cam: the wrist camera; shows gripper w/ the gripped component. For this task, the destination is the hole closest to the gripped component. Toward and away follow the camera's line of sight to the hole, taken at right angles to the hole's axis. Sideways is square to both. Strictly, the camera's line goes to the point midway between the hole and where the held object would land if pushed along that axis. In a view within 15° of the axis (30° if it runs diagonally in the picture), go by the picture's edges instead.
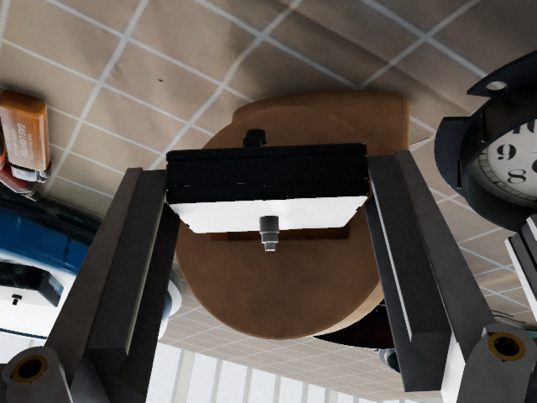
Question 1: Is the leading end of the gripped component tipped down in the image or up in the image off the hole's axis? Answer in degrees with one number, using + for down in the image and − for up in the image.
9
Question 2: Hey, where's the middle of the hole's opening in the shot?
(276, 217)
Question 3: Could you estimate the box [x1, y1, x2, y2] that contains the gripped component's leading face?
[193, 187, 344, 233]
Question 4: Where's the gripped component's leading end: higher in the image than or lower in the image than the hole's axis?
higher
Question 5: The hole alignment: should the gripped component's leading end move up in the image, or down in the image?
down
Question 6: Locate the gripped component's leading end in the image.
(268, 210)
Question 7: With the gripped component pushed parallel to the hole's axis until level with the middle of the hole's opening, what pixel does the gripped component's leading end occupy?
(283, 217)
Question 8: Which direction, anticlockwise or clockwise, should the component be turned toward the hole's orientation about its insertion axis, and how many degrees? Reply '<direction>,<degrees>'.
clockwise,4
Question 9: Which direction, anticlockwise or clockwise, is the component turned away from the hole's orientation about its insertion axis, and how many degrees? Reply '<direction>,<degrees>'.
anticlockwise,4
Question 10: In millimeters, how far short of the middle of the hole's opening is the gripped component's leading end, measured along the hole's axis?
17.6 mm
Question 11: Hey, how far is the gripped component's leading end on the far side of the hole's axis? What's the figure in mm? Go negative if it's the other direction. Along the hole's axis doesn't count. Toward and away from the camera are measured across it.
-2.5
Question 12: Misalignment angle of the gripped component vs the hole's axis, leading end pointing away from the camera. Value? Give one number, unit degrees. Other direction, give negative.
17
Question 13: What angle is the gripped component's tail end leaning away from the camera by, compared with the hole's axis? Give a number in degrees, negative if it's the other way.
-17
